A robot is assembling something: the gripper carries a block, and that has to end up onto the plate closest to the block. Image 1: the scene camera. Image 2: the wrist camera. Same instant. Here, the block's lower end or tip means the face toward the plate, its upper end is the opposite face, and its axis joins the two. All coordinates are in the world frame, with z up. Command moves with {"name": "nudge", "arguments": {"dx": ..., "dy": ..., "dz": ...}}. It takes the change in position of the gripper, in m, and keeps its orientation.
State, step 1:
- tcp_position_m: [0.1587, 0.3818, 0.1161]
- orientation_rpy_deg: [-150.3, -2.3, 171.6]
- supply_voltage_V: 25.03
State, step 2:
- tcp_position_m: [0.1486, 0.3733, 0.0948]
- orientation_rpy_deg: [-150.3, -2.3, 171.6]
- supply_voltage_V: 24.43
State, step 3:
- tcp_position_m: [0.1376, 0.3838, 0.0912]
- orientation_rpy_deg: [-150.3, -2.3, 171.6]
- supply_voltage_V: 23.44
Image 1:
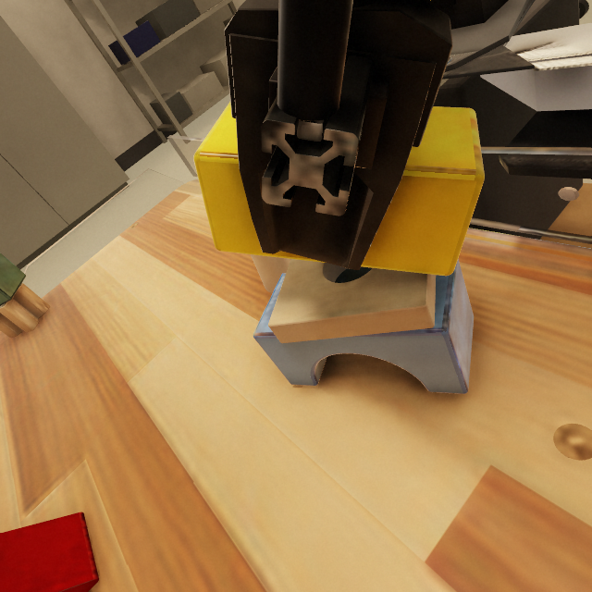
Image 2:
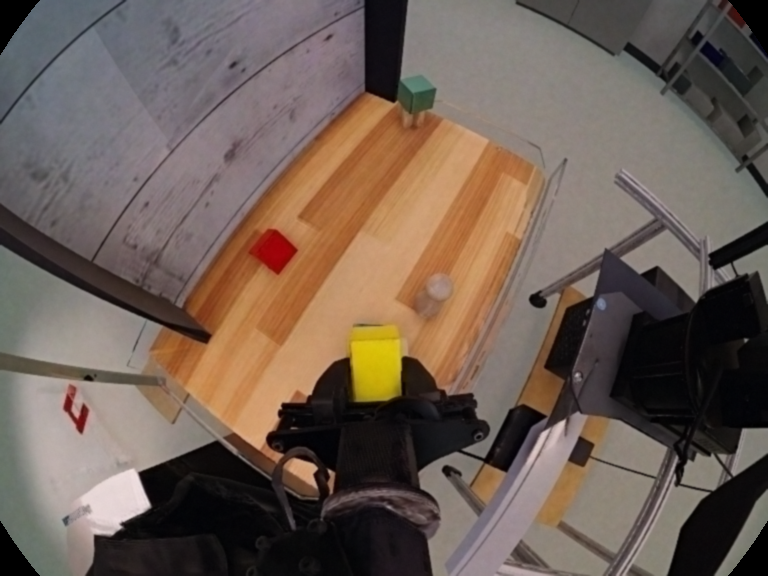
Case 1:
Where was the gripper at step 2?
[0.1486, 0.3733, 0.0948]
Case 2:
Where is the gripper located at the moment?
[0.1376, 0.3838, 0.0912]
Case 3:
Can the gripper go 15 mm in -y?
{"name": "nudge", "arguments": {"dx": 0.0000, "dy": -0.0150, "dz": 0.0000}}
